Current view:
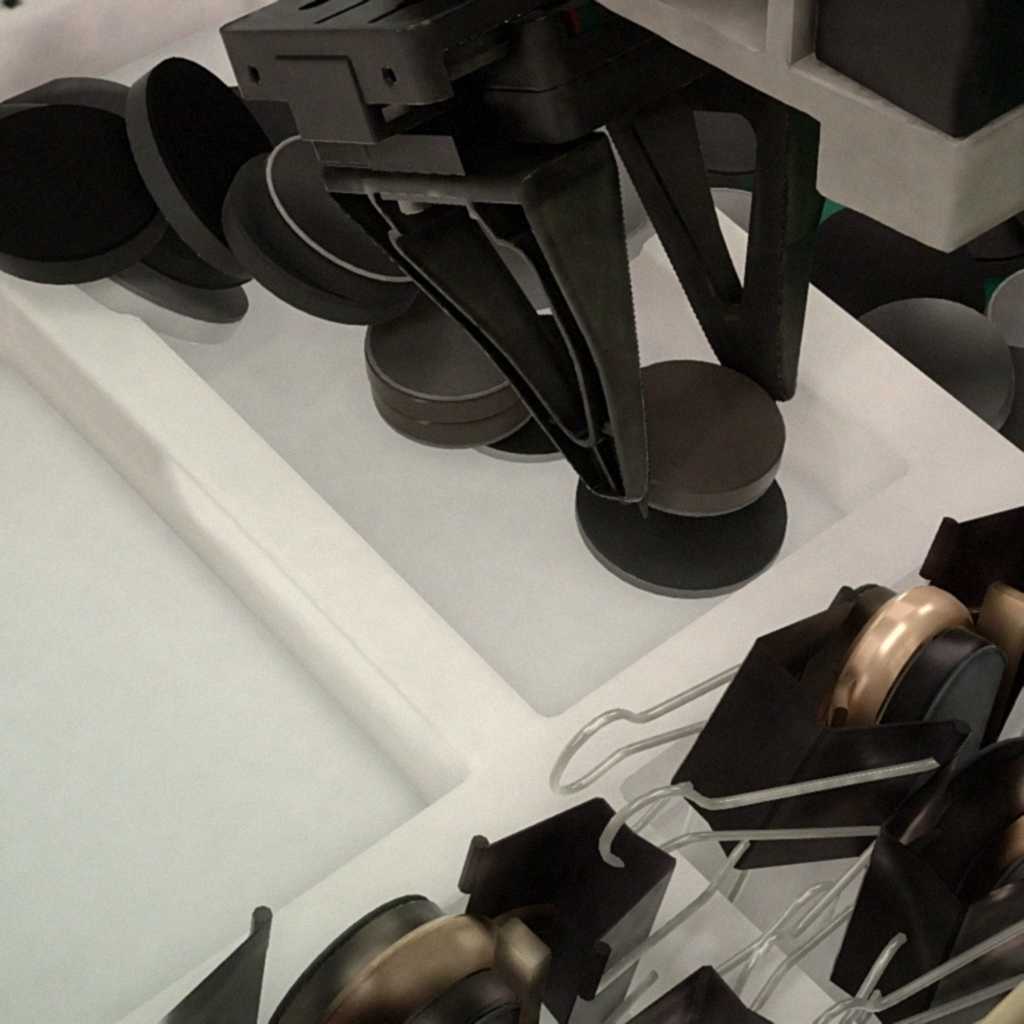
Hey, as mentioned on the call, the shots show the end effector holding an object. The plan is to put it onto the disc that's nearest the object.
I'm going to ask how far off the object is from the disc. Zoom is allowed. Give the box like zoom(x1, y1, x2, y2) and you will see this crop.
zoom(510, 270, 900, 660)
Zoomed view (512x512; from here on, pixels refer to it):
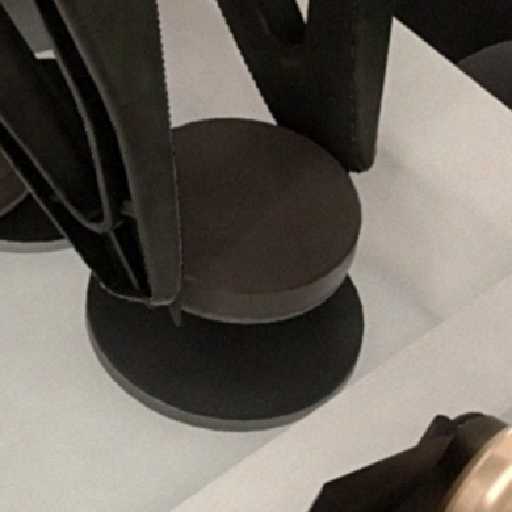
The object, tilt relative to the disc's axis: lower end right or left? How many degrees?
left, 0.7°
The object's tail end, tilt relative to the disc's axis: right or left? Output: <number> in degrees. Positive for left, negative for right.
-0.7
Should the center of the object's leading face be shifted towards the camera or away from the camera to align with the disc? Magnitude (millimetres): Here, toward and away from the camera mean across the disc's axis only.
0 mm
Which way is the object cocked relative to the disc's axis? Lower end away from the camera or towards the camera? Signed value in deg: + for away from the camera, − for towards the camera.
-0.6
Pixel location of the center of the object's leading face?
[235, 235]
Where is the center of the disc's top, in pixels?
[224, 308]
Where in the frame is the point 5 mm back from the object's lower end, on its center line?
[239, 211]
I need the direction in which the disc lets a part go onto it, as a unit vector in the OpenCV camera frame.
[-0.05, 0.65, 0.75]
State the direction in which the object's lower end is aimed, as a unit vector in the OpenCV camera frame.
[-0.07, 0.66, 0.75]
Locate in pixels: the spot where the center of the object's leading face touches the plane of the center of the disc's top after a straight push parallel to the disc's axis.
[224, 307]
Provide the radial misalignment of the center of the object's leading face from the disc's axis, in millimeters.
0 mm
